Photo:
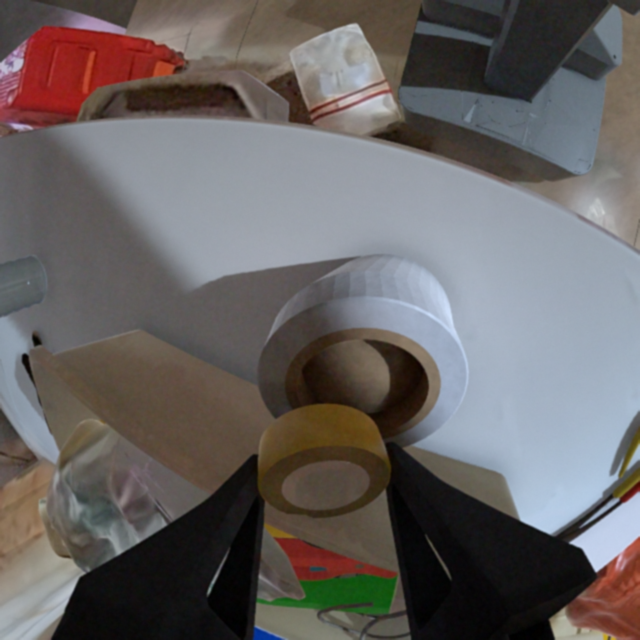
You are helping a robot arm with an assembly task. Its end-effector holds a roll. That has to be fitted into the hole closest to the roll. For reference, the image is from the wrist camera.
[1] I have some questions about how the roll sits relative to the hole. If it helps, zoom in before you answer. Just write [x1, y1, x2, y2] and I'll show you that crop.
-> [190, 220, 530, 560]
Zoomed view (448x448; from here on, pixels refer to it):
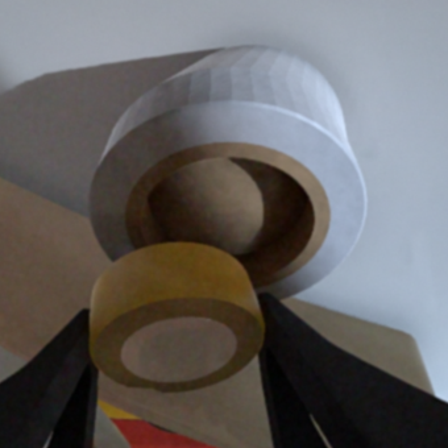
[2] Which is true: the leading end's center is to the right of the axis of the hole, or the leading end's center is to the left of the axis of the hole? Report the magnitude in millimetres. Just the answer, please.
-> 13.2 mm left
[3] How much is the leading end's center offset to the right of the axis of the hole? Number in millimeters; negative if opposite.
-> -13.2
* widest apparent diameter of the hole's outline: 174 px
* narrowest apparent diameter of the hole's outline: 126 px
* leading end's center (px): [171, 298]
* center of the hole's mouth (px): [227, 229]
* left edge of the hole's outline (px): [140, 223]
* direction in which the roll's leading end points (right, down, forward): [-0.10, -0.43, 0.90]
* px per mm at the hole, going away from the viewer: 2.8
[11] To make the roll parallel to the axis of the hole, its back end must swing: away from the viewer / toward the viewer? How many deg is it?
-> 6.1° away
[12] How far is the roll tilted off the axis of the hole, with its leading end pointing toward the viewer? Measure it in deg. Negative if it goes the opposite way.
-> -6.1
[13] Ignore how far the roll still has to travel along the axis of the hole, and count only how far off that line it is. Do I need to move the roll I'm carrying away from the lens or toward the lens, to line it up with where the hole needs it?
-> I need to move it toward the lens.
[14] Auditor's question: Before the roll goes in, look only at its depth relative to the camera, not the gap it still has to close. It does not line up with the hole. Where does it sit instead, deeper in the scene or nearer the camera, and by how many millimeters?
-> Deeper in the scene, 20.2 mm
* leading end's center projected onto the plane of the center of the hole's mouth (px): [174, 275]
